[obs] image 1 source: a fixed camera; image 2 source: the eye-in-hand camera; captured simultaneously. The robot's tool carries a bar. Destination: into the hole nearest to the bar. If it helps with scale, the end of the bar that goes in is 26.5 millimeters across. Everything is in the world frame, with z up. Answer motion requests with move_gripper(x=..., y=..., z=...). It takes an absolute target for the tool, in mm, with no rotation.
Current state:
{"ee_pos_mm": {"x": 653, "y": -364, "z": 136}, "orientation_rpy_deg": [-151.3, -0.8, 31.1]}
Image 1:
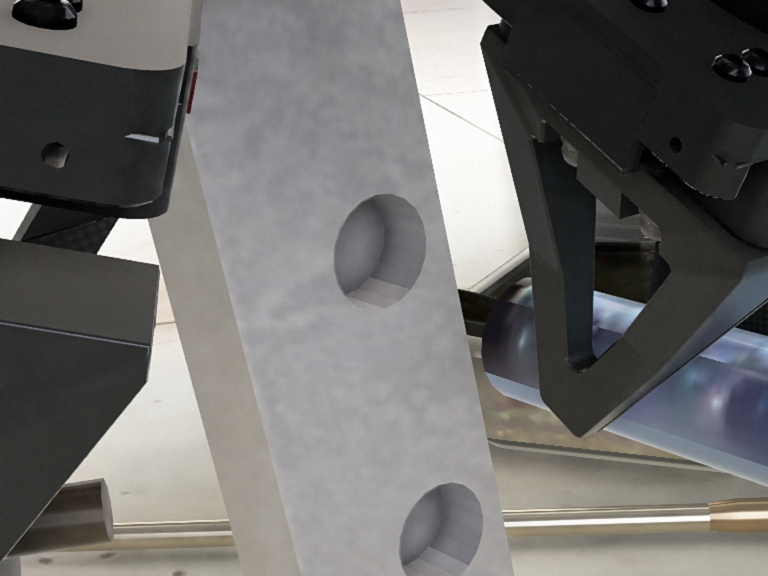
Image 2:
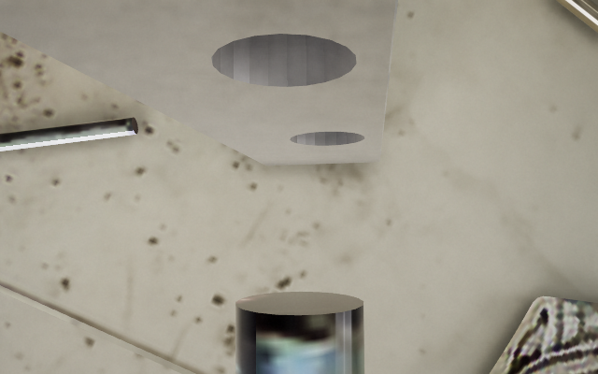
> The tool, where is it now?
{"x": 653, "y": -364, "z": 136}
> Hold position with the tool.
move_gripper(x=653, y=-364, z=136)
